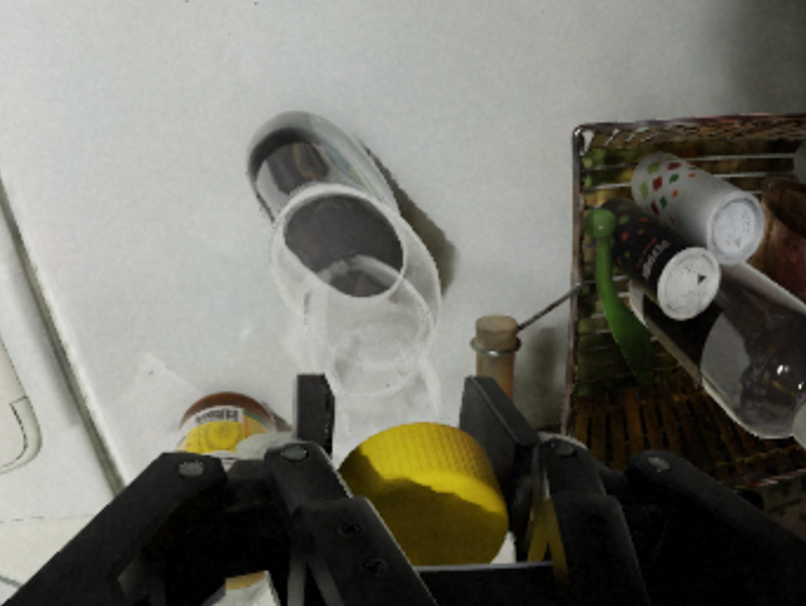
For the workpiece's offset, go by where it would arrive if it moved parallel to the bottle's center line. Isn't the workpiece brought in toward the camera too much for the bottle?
Yes
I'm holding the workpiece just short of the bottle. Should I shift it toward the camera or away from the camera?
I should shift it away from the camera.
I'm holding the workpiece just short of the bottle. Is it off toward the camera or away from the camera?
It's off toward the camera.
